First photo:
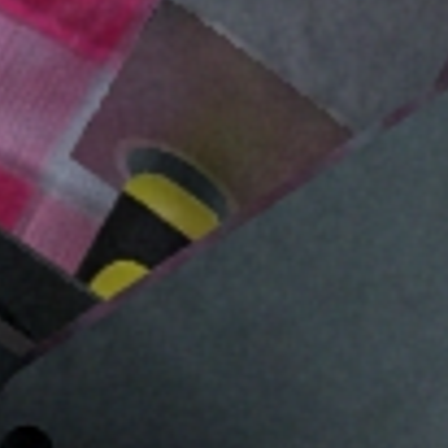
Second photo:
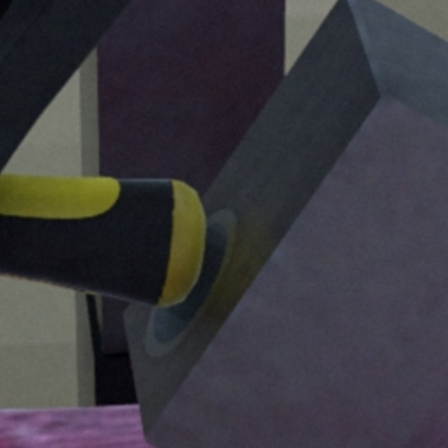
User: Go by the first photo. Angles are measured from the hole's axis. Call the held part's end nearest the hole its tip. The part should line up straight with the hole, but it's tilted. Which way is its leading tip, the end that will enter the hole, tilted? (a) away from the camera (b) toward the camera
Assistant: b

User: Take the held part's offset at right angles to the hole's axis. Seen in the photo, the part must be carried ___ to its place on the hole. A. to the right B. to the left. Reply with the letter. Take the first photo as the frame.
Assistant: B

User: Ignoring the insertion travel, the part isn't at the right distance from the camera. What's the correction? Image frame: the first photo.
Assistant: Move it farther from the camera.

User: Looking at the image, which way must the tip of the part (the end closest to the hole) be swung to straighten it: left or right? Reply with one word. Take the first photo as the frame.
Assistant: left

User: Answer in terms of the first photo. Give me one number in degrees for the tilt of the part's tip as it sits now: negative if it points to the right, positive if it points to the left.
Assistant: -2°

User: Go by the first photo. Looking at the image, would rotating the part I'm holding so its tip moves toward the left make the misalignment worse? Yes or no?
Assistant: No
